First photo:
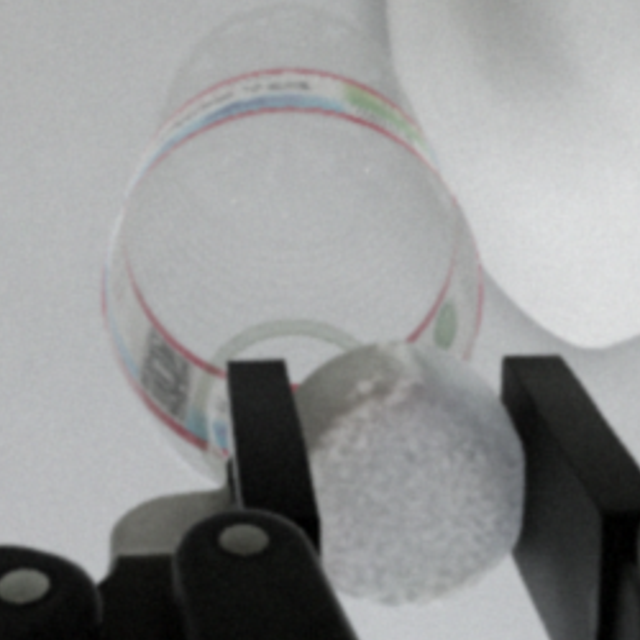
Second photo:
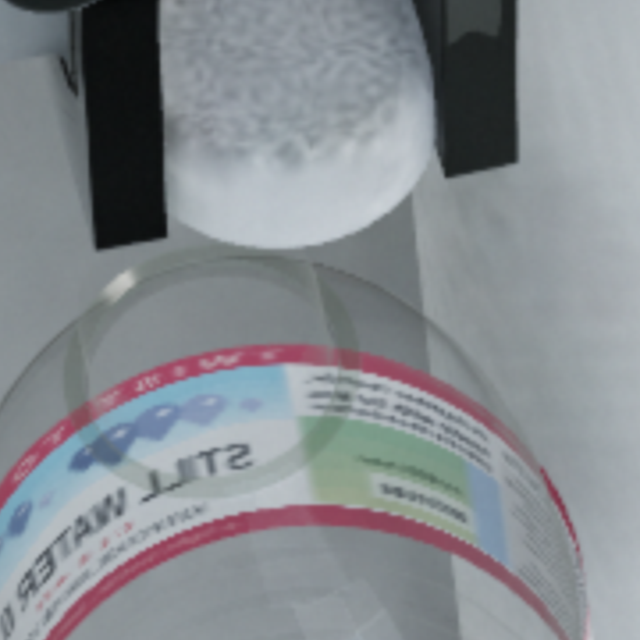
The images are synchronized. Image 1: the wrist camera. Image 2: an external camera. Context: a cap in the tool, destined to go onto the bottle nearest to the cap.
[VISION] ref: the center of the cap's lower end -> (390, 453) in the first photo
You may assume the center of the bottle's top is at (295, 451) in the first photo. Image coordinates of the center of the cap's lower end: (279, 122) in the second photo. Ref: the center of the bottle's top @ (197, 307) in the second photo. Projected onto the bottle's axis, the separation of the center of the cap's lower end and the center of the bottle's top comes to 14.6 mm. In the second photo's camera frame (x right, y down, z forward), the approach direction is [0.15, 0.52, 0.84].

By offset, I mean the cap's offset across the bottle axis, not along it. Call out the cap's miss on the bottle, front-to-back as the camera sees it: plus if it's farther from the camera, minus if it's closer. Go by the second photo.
+8.1 mm
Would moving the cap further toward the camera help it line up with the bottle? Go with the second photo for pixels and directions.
Yes
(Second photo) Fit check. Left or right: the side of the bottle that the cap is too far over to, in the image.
Right
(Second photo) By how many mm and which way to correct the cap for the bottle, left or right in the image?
10.4 mm left
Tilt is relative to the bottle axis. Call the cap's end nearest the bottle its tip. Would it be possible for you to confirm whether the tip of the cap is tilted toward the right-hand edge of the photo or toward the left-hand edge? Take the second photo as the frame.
It is tilted toward the left-hand edge.
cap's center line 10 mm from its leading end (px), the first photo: (406, 494)
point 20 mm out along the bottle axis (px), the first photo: (297, 531)
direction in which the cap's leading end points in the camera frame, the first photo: [-0.04, -0.21, 0.98]
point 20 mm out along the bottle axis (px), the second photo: (171, 184)
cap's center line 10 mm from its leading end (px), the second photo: (277, 54)
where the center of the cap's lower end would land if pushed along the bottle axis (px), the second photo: (295, 212)
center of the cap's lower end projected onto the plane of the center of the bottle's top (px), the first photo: (381, 400)
